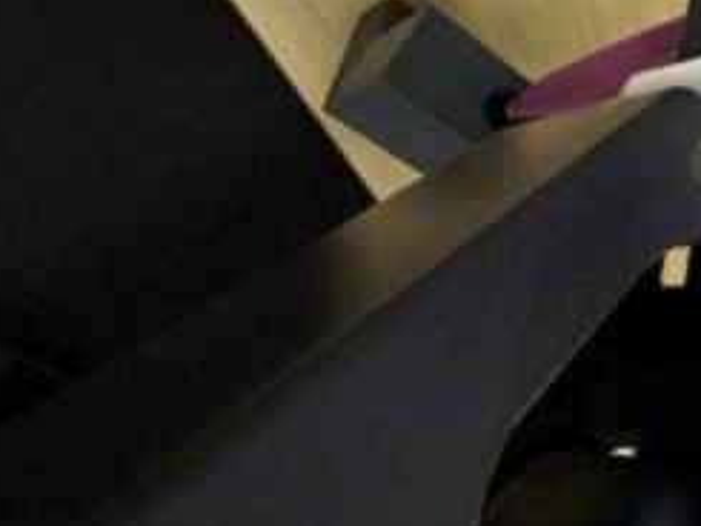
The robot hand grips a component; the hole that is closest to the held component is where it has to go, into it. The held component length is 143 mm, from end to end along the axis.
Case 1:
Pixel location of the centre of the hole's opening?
[507, 113]
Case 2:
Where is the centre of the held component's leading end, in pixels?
[510, 112]
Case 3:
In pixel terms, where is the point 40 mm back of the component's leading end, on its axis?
[662, 53]
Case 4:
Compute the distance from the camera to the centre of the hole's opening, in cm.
17.0 cm
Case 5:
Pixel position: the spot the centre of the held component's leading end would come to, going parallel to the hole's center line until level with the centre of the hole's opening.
[478, 124]
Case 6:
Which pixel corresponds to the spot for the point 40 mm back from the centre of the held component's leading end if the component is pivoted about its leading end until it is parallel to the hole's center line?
[636, 64]
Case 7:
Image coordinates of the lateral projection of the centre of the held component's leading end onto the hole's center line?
[539, 100]
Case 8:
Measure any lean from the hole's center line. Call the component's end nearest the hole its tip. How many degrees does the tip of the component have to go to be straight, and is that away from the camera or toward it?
12°, away from the camera
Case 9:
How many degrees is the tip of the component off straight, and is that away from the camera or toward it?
12°, toward the camera
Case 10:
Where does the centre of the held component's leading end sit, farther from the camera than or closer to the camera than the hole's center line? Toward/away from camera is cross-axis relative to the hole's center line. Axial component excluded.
closer
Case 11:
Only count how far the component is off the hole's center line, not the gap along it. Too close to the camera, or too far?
Too close.
